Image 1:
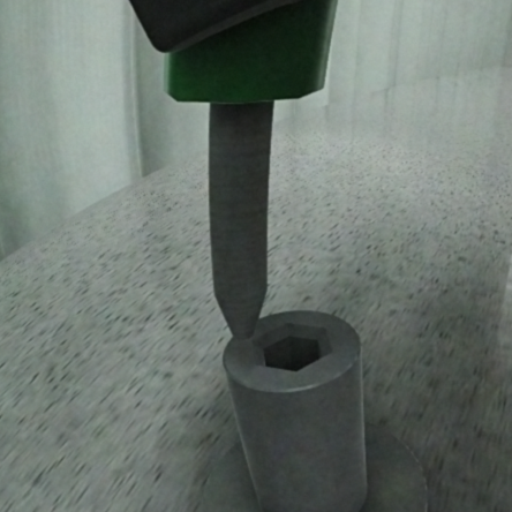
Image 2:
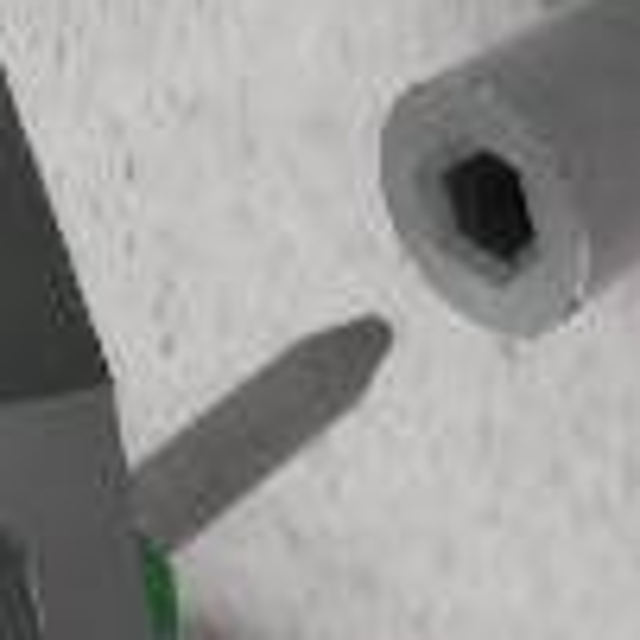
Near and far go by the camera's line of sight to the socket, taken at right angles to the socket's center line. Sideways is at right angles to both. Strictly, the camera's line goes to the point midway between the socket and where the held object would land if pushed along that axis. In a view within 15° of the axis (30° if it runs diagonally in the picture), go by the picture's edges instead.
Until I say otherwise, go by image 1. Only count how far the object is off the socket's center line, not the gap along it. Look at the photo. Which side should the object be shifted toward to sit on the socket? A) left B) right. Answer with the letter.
B
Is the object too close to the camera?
Yes.
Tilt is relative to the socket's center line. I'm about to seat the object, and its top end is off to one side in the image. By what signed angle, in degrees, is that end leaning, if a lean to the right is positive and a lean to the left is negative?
4°
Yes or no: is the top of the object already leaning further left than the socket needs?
no
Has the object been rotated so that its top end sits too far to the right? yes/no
yes
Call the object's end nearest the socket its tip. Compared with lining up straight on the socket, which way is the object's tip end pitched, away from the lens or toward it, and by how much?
Away from the lens, 4°
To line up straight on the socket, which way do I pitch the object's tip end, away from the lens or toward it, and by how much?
Toward the lens, 4°
